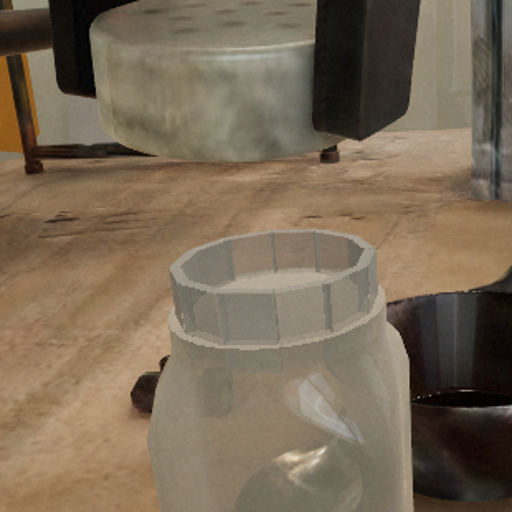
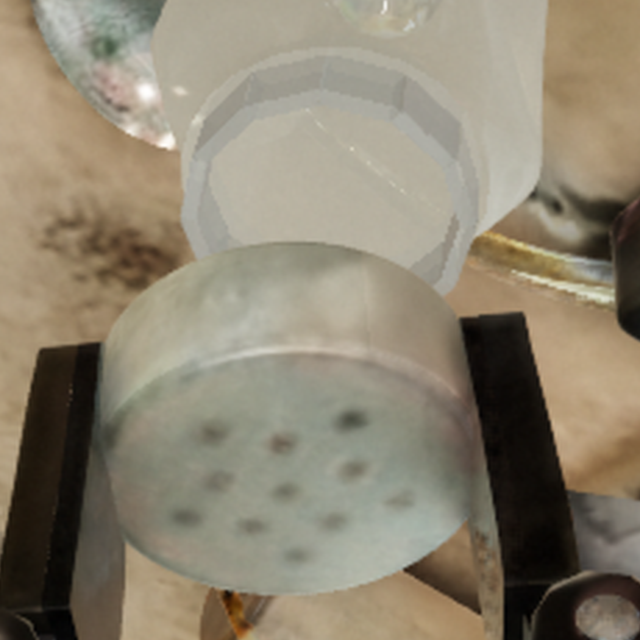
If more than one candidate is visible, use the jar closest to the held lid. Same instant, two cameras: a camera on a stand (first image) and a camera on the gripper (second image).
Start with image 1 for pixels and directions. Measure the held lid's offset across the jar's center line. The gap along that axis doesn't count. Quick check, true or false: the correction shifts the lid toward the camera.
False

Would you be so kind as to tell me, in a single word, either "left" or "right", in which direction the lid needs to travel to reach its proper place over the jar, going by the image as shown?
right

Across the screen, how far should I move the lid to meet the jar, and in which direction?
4 mm to the right

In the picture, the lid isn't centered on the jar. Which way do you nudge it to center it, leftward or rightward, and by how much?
Rightward, 4 mm

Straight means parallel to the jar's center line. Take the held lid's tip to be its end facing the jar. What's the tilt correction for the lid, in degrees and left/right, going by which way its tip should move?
4.6° right

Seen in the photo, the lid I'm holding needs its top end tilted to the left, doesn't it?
Yes

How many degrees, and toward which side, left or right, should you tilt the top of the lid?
4.6 degrees, left

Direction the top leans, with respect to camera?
Toward the camera.

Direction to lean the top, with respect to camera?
Away from the camera.

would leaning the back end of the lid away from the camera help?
yes
